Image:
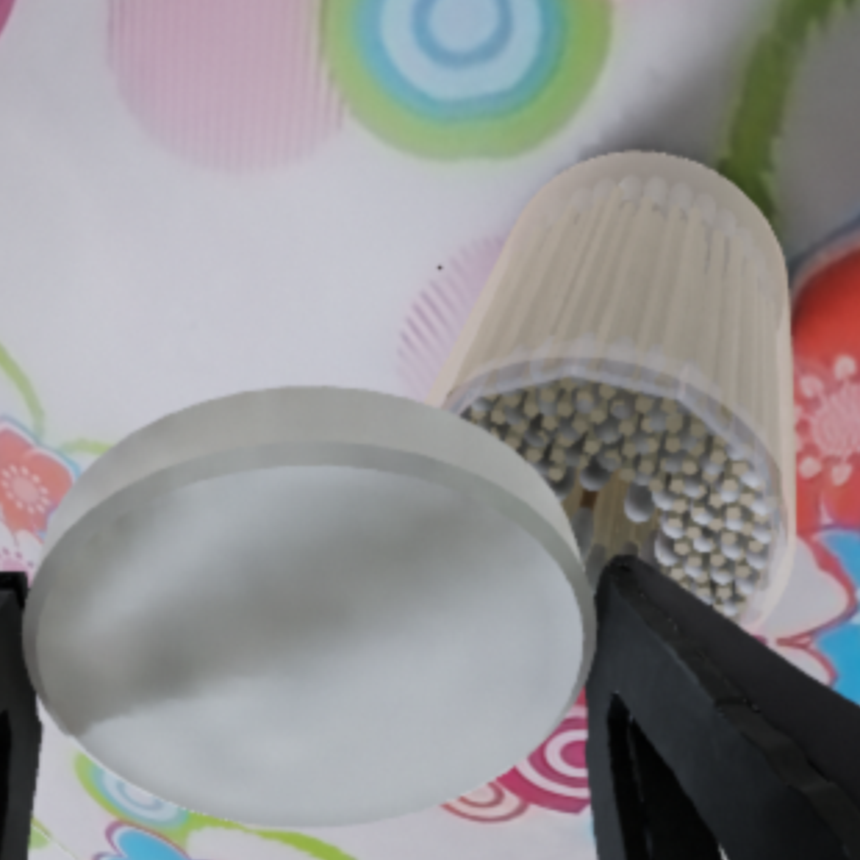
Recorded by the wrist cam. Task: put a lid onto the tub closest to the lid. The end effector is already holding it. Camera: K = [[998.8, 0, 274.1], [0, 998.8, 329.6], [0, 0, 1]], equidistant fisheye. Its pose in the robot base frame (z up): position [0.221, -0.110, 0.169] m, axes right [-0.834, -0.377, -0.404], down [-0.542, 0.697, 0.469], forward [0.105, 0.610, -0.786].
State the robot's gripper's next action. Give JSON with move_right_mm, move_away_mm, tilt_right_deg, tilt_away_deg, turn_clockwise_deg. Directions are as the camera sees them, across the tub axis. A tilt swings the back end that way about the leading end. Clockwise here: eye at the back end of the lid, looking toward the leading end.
{"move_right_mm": 25.5, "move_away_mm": 5.2, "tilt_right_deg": -23, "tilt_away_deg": 5, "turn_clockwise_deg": 0}
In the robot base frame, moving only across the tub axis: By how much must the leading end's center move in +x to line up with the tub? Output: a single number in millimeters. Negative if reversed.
-26
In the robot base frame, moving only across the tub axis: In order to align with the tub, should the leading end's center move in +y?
no
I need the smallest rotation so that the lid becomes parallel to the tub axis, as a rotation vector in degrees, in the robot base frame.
[-11, 21, 0]
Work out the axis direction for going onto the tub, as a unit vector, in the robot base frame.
[0.00, 0.00, -1.00]
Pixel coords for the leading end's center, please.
(311, 614)
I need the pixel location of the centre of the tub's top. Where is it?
(585, 541)
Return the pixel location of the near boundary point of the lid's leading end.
(364, 385)
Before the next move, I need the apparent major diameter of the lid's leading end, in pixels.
540 px
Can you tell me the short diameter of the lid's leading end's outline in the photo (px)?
383 px
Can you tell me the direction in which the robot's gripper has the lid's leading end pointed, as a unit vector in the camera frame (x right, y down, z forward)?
[0.01, -0.49, 0.87]
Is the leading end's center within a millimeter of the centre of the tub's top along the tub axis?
no
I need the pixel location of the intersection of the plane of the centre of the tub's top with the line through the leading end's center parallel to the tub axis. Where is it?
(408, 439)
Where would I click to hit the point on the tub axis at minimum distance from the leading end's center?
(529, 736)
